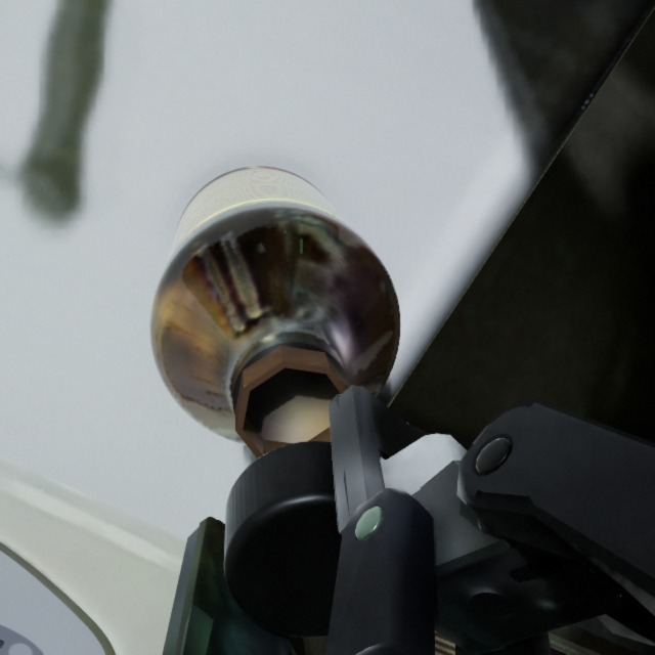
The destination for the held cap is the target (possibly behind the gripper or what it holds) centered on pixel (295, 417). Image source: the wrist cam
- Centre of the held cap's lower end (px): [312, 512]
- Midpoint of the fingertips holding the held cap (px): [308, 490]
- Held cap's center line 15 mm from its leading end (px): [317, 571]
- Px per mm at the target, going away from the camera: 4.4
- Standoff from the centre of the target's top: 25.1 mm
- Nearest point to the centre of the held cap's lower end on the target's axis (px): [308, 474]
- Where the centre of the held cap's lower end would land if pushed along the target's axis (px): [299, 450]
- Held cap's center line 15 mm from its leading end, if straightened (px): [322, 560]

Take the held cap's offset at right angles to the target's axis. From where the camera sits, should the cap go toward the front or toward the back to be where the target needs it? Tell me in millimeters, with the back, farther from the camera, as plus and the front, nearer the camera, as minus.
-7.6 mm

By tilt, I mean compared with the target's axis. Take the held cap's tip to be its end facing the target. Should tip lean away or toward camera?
away

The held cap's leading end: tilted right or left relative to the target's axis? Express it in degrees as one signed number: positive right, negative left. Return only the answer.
4
